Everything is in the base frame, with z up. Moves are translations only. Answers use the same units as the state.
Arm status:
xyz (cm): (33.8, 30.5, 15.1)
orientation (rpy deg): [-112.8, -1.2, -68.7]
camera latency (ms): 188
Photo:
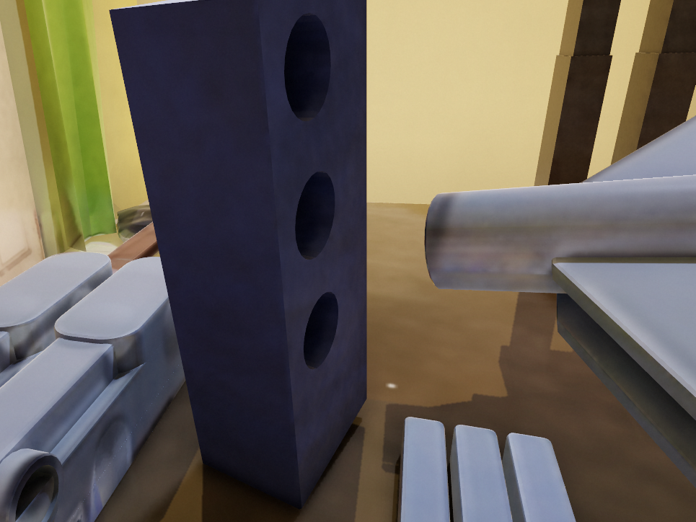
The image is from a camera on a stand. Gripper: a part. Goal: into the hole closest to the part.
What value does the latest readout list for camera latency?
188 ms
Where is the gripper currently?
(33.8, 30.5, 15.1)
